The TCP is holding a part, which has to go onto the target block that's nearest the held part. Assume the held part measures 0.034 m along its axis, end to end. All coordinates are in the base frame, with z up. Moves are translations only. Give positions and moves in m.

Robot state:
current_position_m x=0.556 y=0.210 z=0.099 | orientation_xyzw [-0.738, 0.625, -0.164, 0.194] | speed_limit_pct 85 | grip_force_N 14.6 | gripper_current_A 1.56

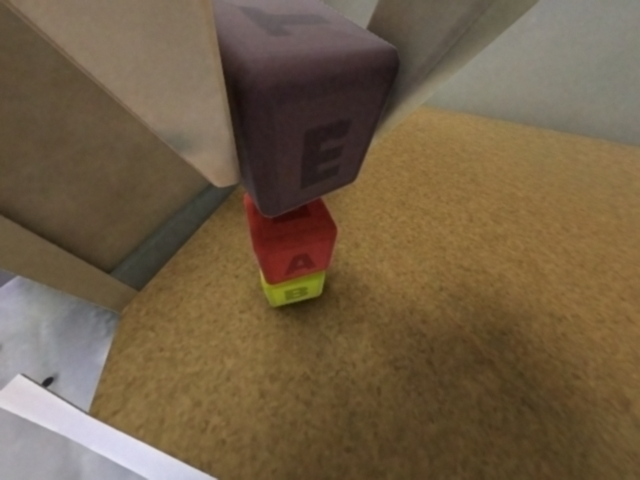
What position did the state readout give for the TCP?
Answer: x=0.556 y=0.210 z=0.099
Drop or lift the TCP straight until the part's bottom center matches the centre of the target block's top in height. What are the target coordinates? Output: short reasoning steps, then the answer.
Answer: Now at x=0.556 y=0.210 z=0.099
Move by x=0.000 y=0.000 z=-0.020
x: 0.556 + 0.000 = 0.556
y: 0.210 + 0.000 = 0.210
z: 0.099 - 0.020 = 0.079
=> x=0.556 y=0.210 z=0.079
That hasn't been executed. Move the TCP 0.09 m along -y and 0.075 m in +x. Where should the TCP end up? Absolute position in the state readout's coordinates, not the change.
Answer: x=0.631 y=0.120 z=0.099
